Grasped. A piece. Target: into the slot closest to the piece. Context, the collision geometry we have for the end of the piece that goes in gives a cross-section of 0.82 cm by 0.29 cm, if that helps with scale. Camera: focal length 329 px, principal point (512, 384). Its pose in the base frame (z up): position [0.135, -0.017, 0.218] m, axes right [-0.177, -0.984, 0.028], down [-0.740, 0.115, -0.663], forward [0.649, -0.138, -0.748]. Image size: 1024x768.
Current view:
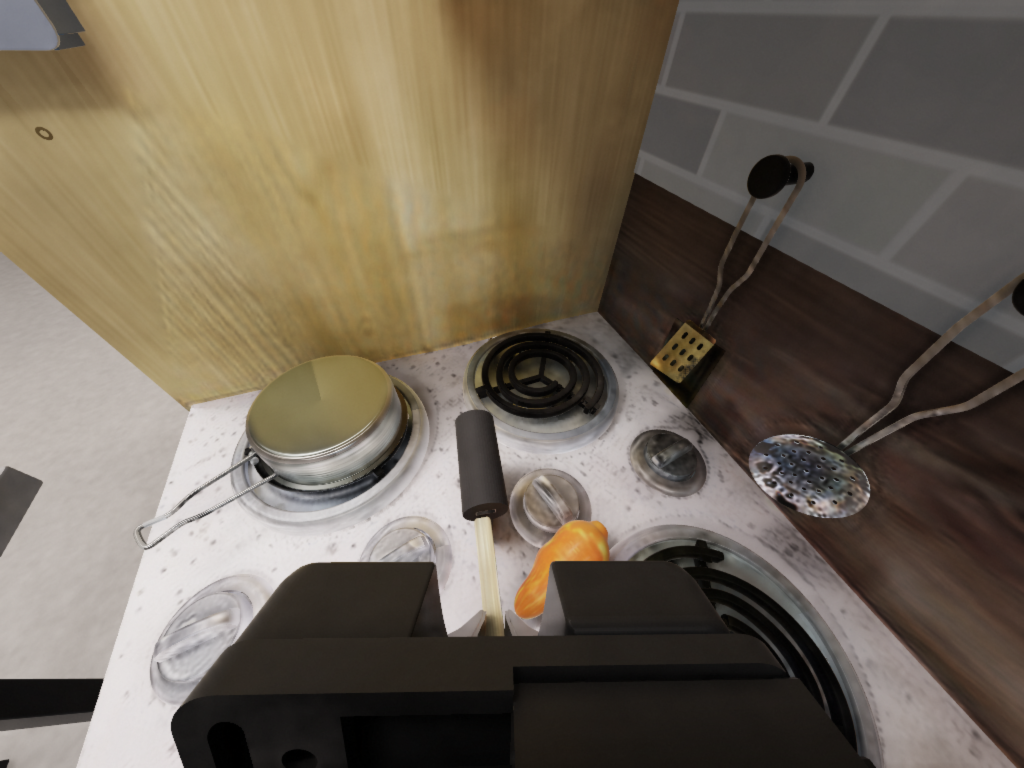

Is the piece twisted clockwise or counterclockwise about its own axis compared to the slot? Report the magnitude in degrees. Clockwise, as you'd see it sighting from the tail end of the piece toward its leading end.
Hard to tell from this view: somewhere between 3° clockwise and 25° counterclockwise. A closer look or another angle would help.
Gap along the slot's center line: 2.5 mm
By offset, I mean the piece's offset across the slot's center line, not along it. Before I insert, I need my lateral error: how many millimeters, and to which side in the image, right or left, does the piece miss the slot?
2.2 mm, left
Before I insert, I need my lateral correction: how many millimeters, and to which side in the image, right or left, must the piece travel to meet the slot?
2.2 mm, right
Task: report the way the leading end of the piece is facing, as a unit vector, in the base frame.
[0.99, 0.00, 0.12]
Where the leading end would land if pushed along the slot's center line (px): (481, 513)
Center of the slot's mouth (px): (486, 512)
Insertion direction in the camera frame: [-0.18, -0.74, 0.65]
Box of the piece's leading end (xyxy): [473, 516, 490, 520]
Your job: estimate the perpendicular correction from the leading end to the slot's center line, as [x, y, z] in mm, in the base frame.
[0.0, -2.2, 0.1]
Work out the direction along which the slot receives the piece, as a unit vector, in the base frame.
[1.00, 0.00, 0.00]
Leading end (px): (482, 518)
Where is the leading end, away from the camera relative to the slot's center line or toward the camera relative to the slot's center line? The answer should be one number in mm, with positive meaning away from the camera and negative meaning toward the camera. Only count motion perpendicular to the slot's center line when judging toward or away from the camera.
0.1
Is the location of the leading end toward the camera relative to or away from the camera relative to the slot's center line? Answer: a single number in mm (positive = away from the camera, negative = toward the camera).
0.1
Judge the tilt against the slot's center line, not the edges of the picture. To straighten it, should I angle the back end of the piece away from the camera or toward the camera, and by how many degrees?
Toward the camera, 7 degrees
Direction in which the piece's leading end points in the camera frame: [-0.17, -0.81, 0.55]
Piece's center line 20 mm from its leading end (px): (487, 564)
